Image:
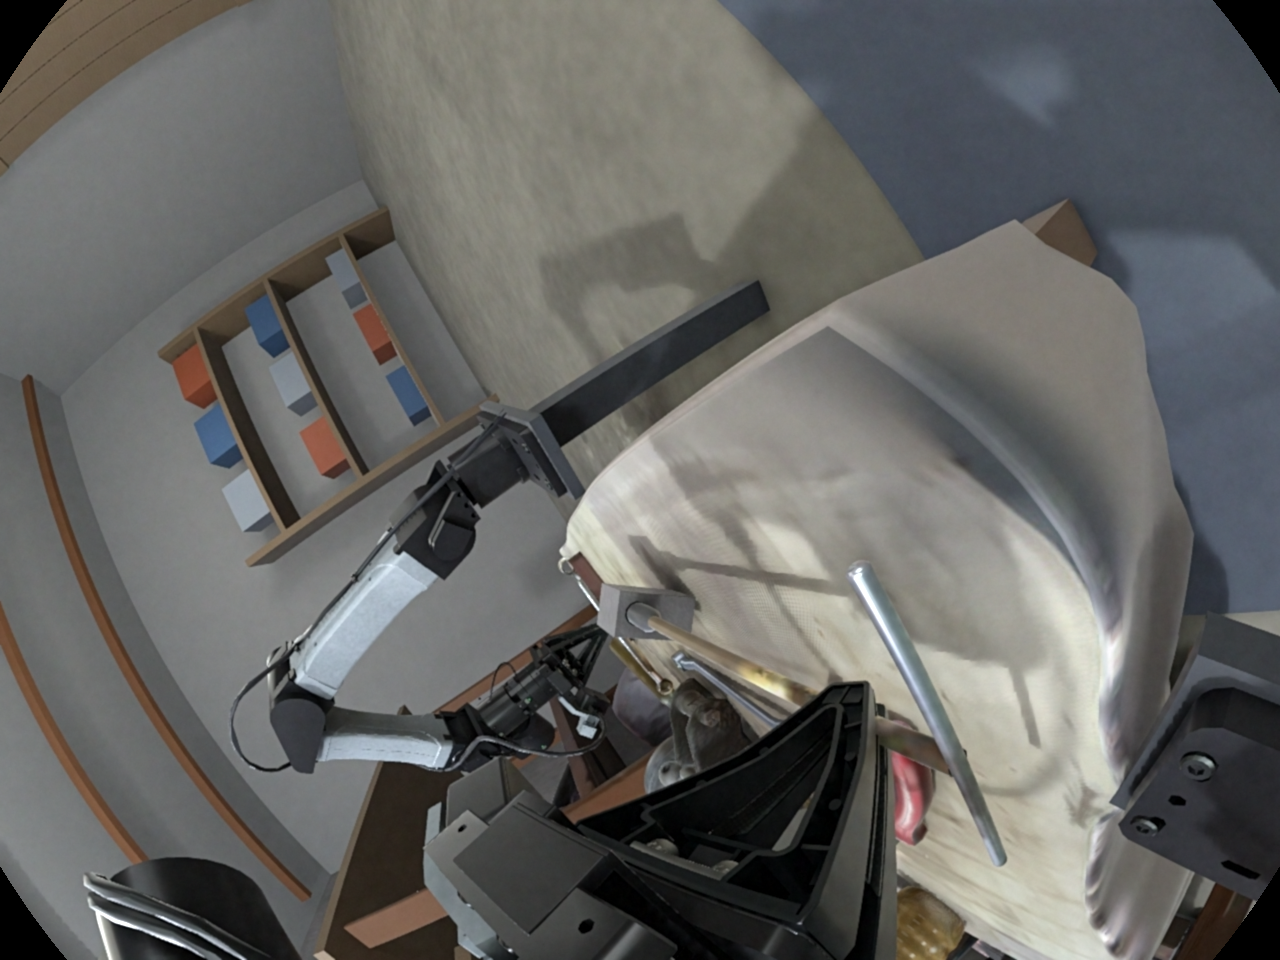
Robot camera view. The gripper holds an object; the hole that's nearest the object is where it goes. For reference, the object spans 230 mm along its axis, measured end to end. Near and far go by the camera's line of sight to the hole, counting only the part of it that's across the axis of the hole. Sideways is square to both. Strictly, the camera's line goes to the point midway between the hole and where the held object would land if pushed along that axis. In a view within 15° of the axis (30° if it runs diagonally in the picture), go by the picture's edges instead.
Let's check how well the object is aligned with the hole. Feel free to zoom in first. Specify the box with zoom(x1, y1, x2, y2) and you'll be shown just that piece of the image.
zoom(580, 560, 680, 660)
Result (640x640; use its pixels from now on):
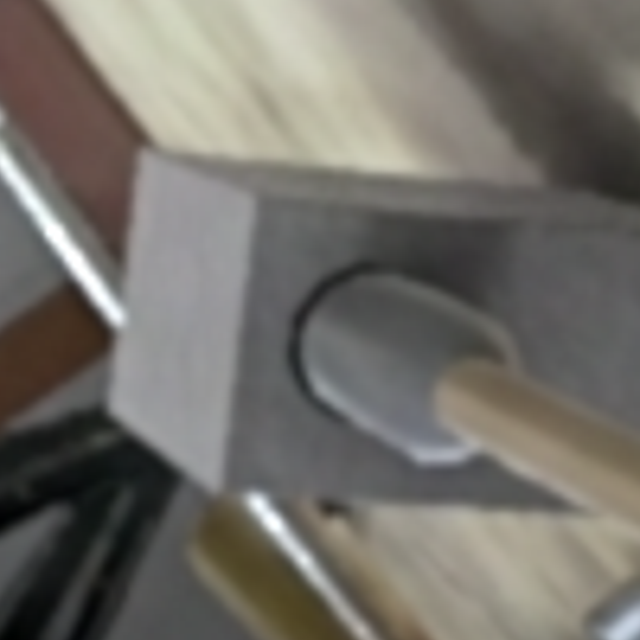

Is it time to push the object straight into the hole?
Yes. It's lined up and straight, so push it straight in.

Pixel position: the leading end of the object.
(371, 344)

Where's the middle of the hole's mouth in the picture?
(368, 344)

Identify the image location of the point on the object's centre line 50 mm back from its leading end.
(565, 446)

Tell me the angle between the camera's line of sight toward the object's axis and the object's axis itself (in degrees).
21 deg

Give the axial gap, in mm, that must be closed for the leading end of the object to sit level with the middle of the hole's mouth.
1.3 mm

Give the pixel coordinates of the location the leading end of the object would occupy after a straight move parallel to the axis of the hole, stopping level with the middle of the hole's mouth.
(367, 342)

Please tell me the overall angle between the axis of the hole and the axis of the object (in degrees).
1 deg
